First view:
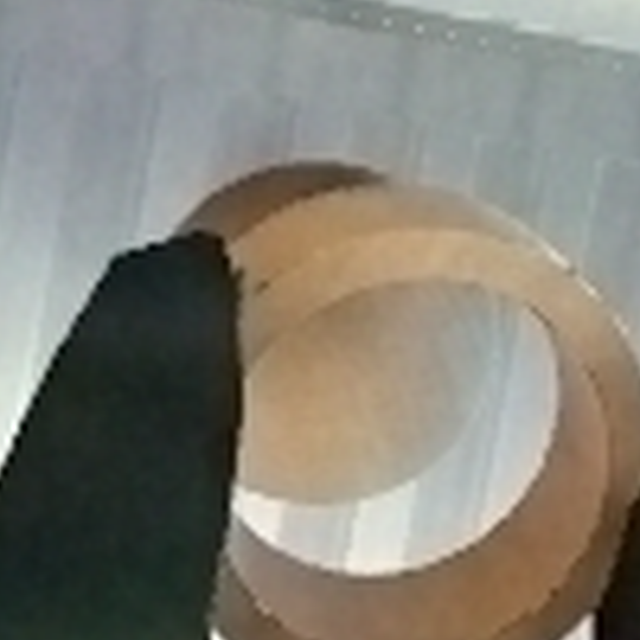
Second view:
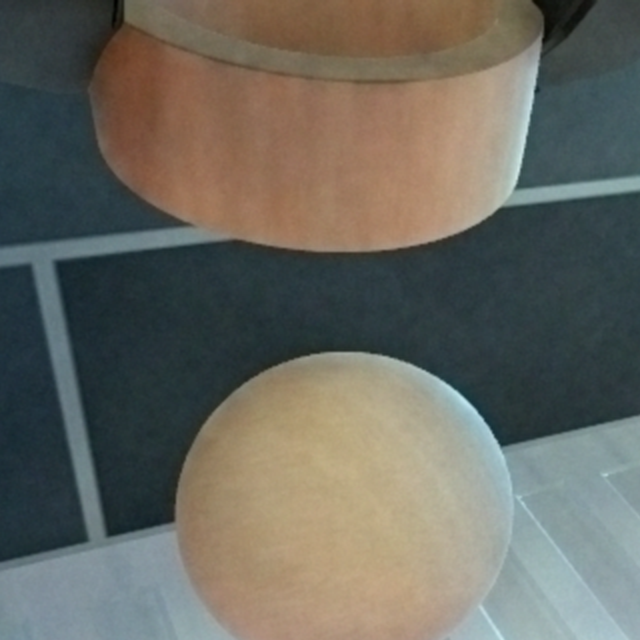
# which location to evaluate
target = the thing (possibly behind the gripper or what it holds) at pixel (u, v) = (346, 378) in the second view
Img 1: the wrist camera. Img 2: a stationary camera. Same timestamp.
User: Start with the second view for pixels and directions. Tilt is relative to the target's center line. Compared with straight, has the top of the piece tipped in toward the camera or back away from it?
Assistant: It has tipped 7 degrees in toward the camera.
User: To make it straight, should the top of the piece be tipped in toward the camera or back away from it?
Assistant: It should be tipped 7 degrees back away from the camera.
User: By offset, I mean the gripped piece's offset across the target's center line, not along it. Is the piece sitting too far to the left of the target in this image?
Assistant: Yes
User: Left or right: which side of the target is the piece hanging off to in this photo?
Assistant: left
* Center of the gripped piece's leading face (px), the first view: x=384, y=405
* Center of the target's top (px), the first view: x=348, y=363
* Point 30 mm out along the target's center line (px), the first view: x=409, y=436
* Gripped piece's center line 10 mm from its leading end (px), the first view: x=403, y=448
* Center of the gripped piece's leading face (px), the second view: x=317, y=136
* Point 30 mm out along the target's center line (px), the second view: x=347, y=124
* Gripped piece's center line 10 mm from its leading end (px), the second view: x=319, y=36
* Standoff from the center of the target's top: 28.1 mm
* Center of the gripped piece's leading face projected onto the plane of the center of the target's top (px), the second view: x=321, y=372
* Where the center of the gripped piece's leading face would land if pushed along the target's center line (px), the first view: x=330, y=342
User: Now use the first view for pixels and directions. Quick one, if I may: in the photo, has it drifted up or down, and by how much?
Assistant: Up, 2.4 mm
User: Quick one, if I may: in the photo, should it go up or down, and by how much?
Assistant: Down, 2.4 mm
